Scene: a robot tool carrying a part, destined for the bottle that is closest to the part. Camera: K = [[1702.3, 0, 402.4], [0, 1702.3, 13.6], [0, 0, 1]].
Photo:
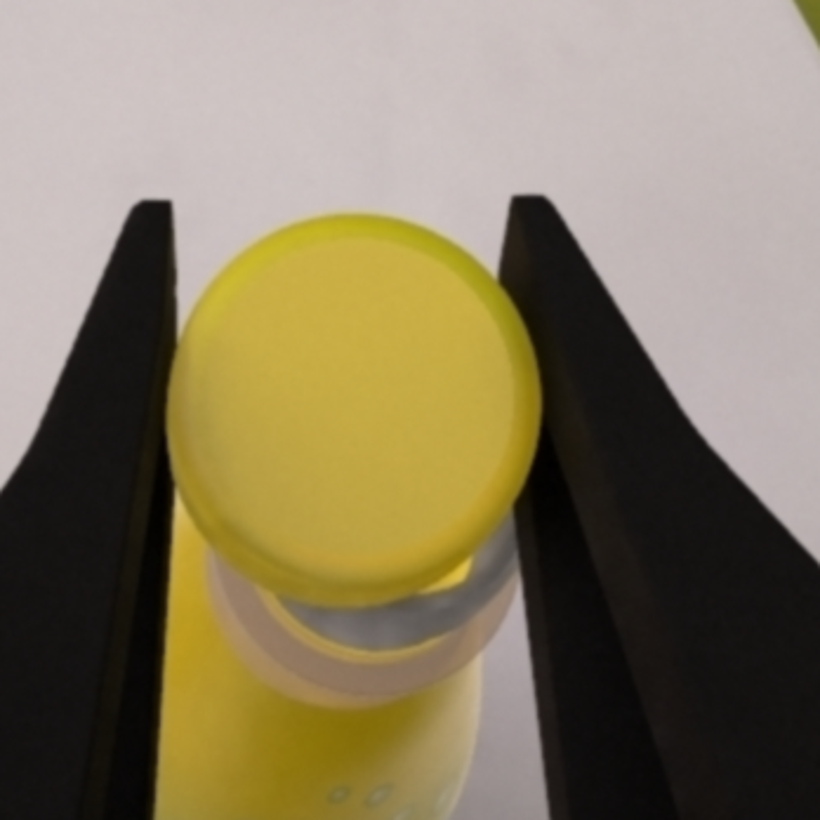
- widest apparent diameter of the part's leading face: 360 px
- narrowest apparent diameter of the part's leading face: 351 px
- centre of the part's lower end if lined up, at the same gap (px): (436, 433)
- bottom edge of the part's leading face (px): (338, 608)
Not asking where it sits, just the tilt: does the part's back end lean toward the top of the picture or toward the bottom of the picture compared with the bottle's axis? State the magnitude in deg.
down, 14°
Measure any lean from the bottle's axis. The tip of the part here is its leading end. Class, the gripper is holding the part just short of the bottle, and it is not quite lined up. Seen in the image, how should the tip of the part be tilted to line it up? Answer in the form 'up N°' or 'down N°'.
down 14°
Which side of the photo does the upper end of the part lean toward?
The left.
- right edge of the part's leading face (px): (519, 433)
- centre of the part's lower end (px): (344, 421)
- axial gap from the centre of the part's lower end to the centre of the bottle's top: 11.9 mm
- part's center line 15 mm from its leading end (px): (356, 397)
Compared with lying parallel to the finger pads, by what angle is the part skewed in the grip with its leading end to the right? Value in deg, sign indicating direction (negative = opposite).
0
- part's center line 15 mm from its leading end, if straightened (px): (382, 355)
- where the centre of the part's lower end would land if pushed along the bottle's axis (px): (318, 467)
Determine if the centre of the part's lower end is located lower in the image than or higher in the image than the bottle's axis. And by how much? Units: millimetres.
higher, 0.3 mm
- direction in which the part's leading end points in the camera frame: [-0.09, 0.35, 0.93]
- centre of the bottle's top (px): (405, 477)
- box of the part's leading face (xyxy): [168, 248, 519, 607]
